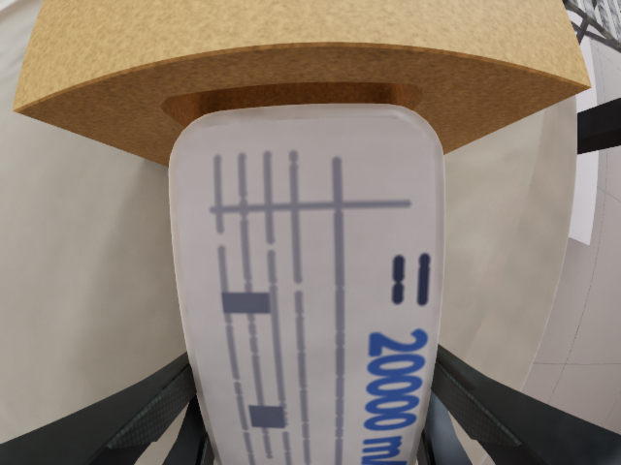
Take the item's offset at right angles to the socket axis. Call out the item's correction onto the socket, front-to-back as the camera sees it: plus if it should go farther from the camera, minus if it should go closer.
+3.5 mm

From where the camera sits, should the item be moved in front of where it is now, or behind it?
behind

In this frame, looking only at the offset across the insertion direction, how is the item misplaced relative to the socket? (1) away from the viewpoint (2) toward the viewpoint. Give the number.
2

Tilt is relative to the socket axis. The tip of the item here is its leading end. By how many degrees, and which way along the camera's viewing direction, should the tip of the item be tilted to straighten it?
4° away from the camera

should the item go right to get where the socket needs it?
no
